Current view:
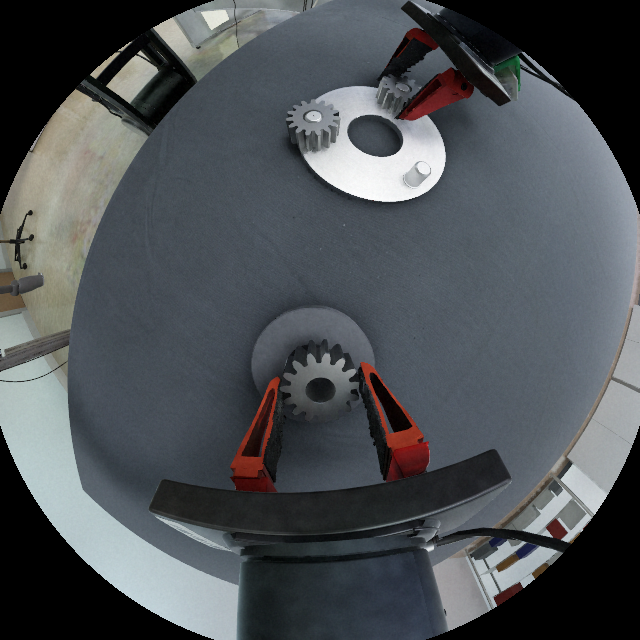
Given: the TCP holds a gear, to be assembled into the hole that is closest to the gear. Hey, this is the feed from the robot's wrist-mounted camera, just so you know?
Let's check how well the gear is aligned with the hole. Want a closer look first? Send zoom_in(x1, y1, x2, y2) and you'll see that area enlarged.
zoom_in(270, 270, 410, 410)
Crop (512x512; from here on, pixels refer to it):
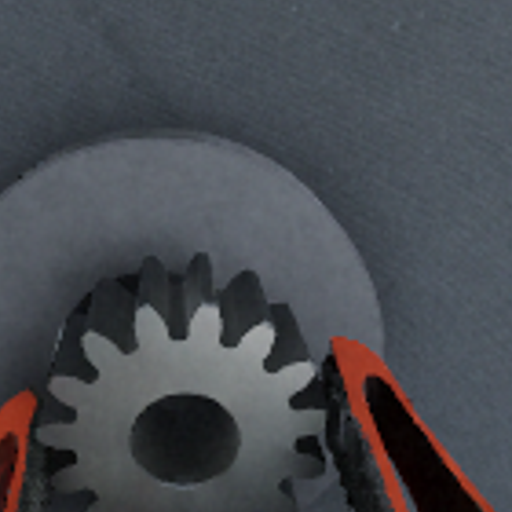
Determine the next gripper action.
Shift the gear 5 mm left and 14 mm away from the camera. Then push it straight in.
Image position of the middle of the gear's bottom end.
[182, 371]
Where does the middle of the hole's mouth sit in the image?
[155, 370]
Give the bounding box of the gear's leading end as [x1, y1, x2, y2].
[59, 252, 306, 478]
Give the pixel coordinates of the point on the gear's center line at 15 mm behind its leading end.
[183, 410]
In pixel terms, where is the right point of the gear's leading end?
[306, 375]
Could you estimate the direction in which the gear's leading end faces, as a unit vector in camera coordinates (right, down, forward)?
[-0.02, -0.19, 0.98]
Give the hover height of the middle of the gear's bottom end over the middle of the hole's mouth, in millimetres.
34
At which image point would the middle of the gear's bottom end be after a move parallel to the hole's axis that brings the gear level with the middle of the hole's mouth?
[182, 309]
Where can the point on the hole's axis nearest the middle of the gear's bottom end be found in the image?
[149, 442]
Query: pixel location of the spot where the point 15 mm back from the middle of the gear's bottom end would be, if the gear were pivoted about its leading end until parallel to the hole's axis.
[181, 408]
